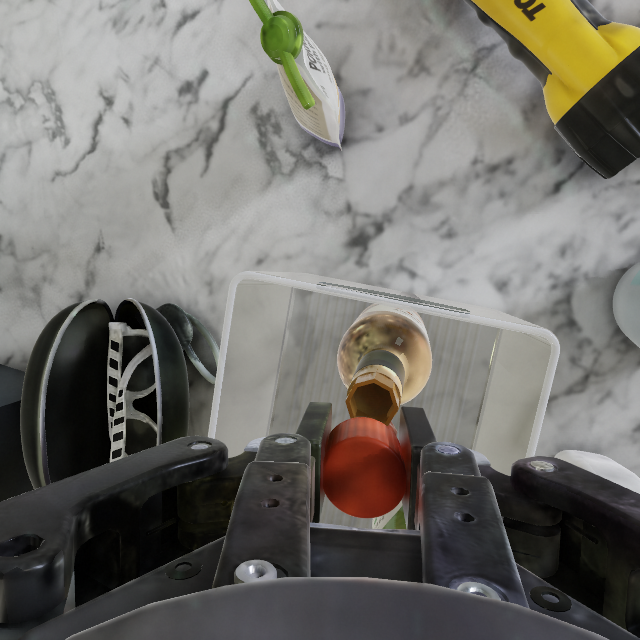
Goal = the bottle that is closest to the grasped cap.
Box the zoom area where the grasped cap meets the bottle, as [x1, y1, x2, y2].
[250, 350, 450, 550]
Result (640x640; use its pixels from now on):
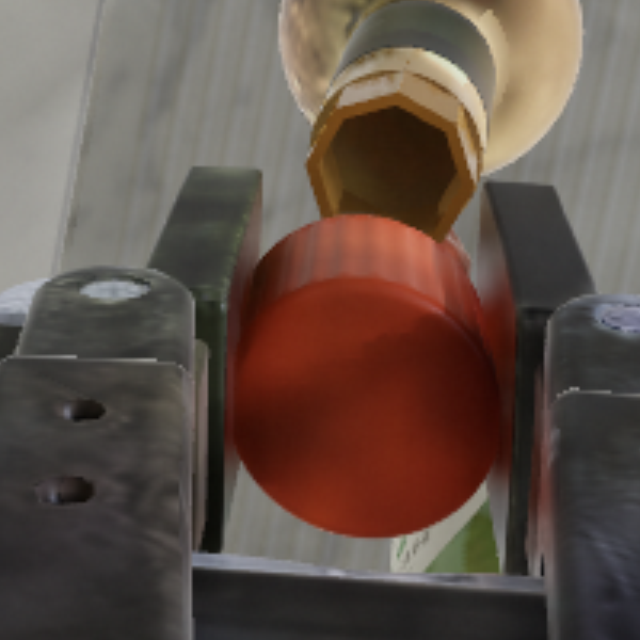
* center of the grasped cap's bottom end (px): (362, 331)
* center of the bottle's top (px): (388, 175)
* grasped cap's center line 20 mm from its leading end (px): (364, 427)
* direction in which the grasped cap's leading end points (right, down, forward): [0.07, -0.14, 0.99]
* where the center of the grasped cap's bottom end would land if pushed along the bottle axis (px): (388, 228)
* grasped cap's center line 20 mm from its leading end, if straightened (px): (339, 419)
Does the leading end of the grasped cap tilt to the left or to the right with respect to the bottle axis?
left
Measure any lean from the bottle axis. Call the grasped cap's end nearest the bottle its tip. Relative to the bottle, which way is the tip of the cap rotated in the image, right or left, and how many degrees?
Left, 6 degrees
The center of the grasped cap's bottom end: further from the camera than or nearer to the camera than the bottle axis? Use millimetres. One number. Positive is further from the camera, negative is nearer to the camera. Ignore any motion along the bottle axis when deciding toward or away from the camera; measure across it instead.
+5.9
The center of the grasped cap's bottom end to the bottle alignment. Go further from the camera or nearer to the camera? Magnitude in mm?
nearer, 5.9 mm
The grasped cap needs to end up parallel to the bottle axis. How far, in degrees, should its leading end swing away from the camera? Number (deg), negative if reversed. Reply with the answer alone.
0
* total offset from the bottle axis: 6.1 mm
